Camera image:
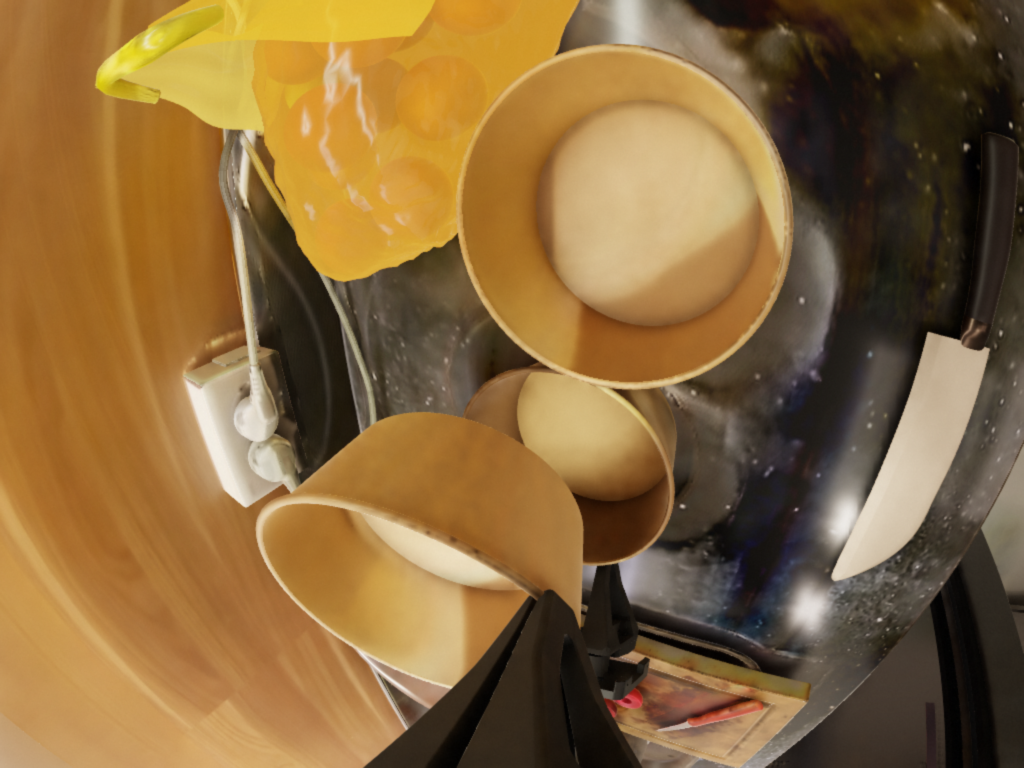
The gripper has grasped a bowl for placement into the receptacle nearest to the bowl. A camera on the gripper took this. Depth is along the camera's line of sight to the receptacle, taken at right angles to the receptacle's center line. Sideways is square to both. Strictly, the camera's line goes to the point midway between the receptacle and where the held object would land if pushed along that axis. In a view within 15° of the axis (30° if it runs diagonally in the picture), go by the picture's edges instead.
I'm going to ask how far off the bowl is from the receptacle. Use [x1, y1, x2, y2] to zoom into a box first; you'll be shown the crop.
[270, 180, 800, 710]
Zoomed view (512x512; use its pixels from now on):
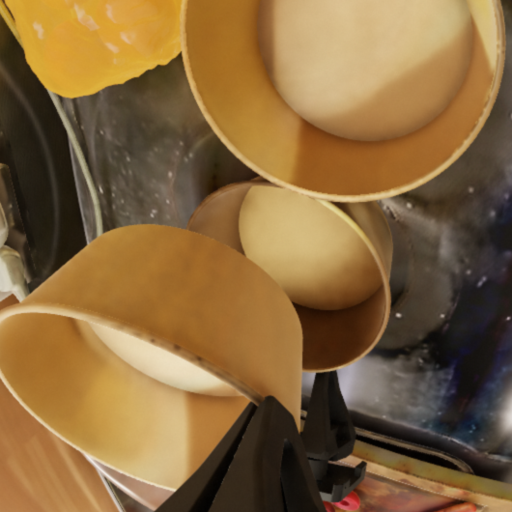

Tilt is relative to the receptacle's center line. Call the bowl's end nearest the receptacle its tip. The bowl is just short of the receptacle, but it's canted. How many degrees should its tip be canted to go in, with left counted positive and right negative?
-15°

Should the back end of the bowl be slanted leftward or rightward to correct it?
It should be slanted leftward.

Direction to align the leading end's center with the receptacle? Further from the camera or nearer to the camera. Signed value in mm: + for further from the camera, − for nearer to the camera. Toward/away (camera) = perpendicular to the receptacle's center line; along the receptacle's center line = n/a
6.0

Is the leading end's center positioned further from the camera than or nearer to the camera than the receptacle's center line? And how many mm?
Nearer, 6.0 mm

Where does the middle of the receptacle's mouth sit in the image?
(276, 289)

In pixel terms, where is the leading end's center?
(182, 323)

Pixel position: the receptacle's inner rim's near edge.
(341, 217)

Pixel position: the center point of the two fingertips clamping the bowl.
(271, 407)

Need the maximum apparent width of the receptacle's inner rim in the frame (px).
217 px

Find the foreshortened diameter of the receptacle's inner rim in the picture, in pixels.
163 px

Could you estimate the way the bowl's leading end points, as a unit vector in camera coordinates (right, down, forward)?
[0.26, -0.51, 0.82]

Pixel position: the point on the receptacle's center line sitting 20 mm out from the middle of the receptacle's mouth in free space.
(262, 307)

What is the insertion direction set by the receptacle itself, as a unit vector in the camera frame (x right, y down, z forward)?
[0.49, -0.38, 0.78]

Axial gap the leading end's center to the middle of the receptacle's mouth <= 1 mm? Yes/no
No

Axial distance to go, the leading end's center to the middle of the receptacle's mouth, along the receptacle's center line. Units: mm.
69.9 mm

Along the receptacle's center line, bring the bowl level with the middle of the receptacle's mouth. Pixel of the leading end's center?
(248, 255)
